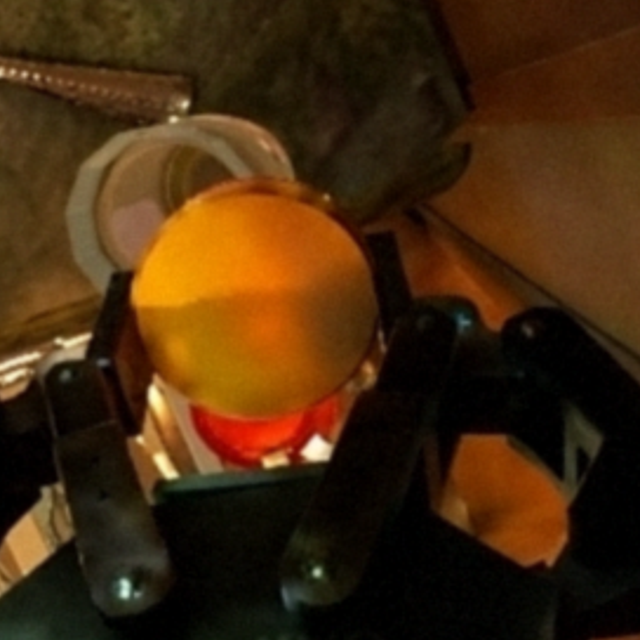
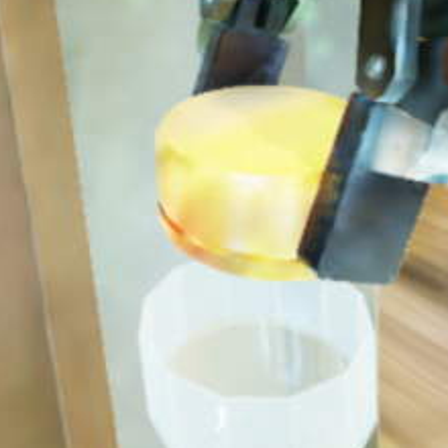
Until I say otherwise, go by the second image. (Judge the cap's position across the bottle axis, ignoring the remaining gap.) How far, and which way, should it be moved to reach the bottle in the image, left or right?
5.3 mm left
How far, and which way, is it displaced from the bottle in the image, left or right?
5.3 mm right
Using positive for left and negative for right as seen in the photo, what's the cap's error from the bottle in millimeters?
-5.3 mm
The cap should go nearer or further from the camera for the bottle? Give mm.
Nearer, 27.9 mm.
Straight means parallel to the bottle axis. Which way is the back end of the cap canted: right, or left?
It's canted right.
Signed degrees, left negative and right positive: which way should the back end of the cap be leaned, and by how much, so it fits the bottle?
-2°
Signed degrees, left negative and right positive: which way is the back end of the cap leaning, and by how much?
+2°
